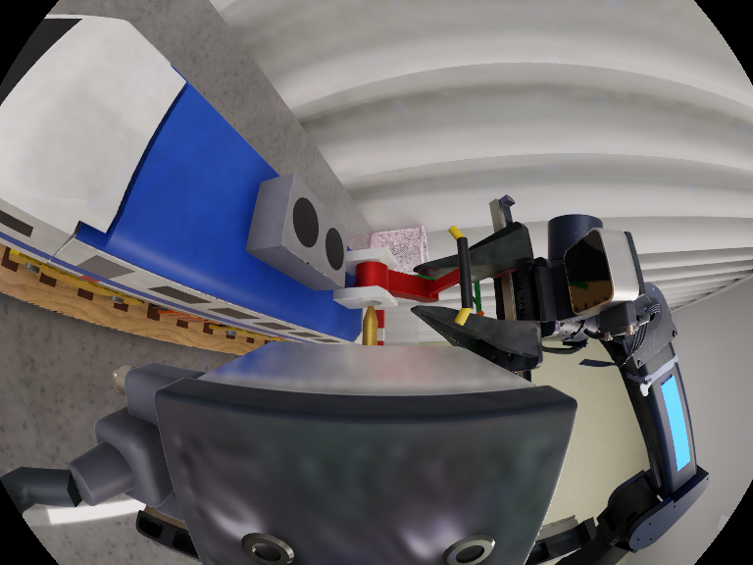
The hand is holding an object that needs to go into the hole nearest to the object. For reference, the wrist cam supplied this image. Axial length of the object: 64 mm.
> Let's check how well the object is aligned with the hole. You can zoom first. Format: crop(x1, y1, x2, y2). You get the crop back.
crop(330, 270, 430, 370)
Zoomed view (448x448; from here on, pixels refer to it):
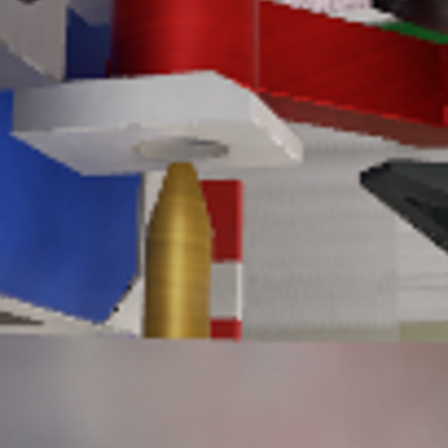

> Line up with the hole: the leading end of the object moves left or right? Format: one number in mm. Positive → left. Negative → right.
0.0

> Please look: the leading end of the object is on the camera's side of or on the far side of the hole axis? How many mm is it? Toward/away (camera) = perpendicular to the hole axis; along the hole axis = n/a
Unclear from this view: somewhere between 2.0 mm to the camera's side and 8.0 mm to the far side. A closer look or another angle would help.

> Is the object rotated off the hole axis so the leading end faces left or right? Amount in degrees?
left, 1°

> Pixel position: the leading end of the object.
(181, 165)

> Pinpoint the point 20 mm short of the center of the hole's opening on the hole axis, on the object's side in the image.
(174, 316)

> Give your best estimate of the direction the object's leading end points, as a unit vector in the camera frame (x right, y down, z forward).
[0.03, -0.96, 0.27]

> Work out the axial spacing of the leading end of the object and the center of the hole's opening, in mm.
1.2 mm

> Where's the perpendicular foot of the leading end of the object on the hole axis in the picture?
(182, 158)

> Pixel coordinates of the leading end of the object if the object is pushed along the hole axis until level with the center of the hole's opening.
(181, 155)

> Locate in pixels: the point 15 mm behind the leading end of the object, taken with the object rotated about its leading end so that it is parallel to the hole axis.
(175, 288)
